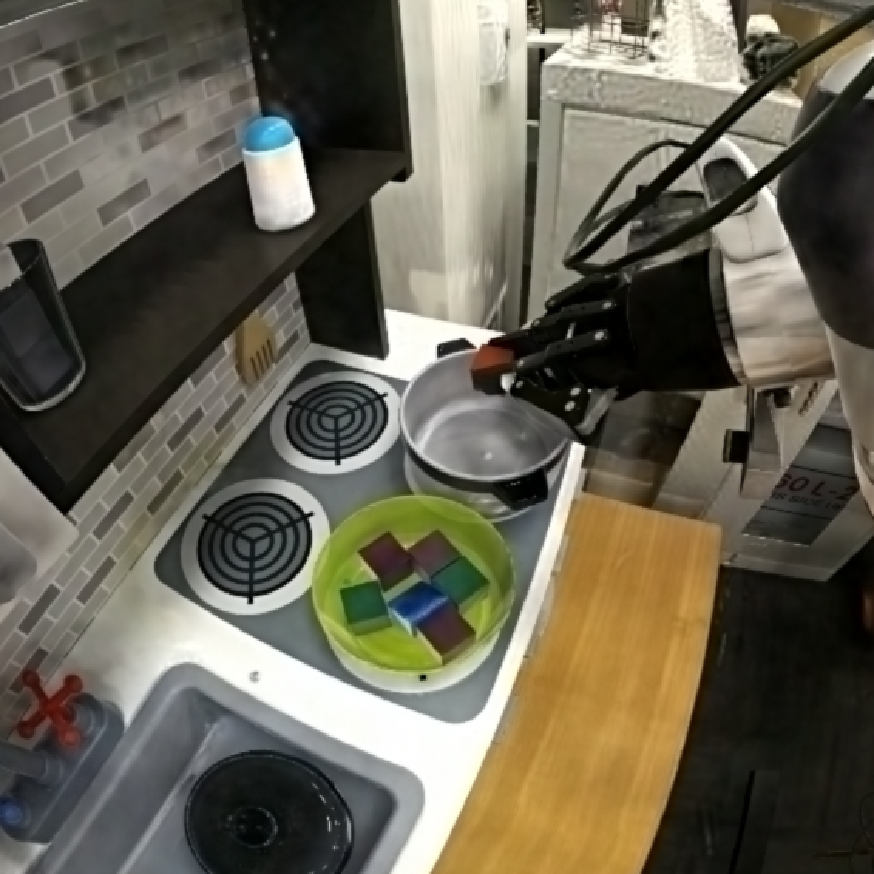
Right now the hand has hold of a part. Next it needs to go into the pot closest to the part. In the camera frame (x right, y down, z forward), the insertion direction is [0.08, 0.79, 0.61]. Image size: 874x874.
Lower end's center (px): (494, 380)
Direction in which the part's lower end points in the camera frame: [0.19, 0.69, 0.70]
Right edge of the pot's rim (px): (570, 408)

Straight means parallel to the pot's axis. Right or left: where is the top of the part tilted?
left

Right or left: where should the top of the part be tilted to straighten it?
right
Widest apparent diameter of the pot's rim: 167 px
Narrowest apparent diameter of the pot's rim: 125 px

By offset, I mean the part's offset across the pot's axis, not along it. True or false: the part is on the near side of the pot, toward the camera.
False

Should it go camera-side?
Yes.
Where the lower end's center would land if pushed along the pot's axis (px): (494, 383)
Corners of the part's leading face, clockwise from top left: (484, 364), (515, 371), (505, 397), (473, 389)
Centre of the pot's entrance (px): (486, 406)
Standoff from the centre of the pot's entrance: 3.4 mm
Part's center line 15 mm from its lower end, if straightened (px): (495, 365)
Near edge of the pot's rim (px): (483, 475)

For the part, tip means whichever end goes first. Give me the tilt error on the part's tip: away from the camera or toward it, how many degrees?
Away from the camera, 8°

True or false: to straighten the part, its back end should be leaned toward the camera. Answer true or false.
false
